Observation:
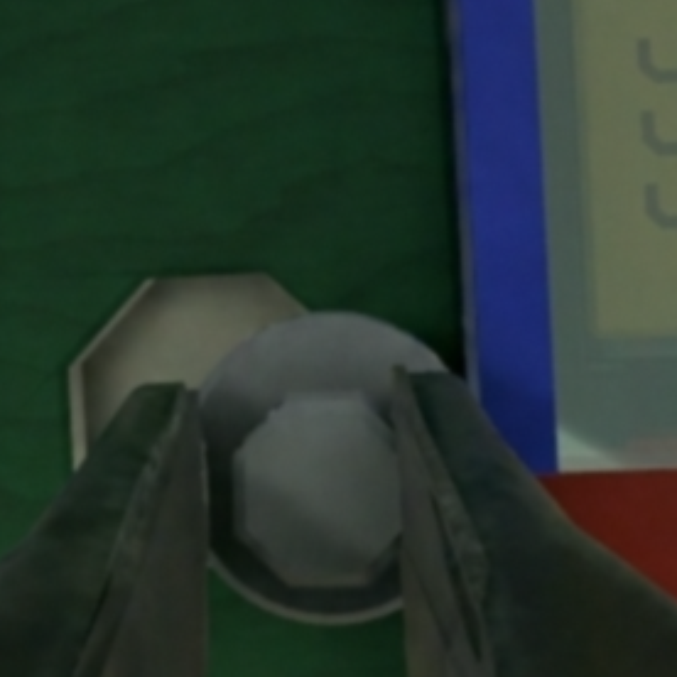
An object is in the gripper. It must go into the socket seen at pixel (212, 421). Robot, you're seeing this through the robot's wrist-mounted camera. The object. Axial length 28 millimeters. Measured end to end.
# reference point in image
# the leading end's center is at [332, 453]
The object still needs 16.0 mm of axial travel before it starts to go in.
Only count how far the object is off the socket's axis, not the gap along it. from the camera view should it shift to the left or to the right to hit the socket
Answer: to the left
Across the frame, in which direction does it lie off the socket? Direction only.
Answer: right
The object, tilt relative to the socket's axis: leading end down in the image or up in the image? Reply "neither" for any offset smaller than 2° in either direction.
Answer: neither
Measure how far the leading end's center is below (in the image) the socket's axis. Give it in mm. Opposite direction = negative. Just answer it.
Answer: 1.4
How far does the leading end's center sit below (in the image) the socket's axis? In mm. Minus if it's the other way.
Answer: 1.4
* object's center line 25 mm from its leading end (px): [325, 489]
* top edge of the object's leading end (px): [331, 310]
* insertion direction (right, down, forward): [0.07, 0.05, 1.00]
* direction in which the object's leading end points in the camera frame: [0.07, 0.05, 1.00]
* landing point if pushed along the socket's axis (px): [335, 436]
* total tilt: 0°
